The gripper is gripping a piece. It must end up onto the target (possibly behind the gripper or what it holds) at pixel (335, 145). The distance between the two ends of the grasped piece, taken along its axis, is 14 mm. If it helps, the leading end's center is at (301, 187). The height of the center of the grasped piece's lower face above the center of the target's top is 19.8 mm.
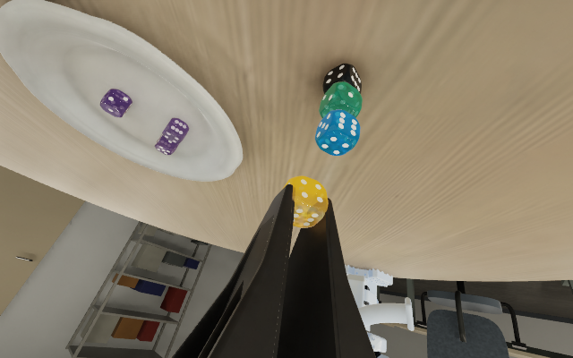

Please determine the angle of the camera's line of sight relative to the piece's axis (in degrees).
48 degrees
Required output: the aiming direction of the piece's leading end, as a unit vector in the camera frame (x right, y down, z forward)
[0.01, -0.72, 0.70]
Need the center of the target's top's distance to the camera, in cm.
9.5 cm
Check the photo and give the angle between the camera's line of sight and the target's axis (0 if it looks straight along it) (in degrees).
51 degrees
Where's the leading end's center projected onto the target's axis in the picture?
(328, 187)
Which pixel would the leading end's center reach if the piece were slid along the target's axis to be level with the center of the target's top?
(310, 148)
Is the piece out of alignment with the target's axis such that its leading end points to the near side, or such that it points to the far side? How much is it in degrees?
Far side, 15 degrees
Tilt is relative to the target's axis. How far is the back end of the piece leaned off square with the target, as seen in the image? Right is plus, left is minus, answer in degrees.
13°
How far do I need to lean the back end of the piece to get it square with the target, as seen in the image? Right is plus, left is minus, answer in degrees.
-13°
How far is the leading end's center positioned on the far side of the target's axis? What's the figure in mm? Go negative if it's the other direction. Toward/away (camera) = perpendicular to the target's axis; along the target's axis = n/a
4.4
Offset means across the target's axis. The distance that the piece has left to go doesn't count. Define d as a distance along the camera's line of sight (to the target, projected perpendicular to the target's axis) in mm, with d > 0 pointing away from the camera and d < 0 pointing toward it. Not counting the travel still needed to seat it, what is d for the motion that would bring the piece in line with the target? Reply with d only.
-4.4
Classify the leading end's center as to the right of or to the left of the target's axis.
Left
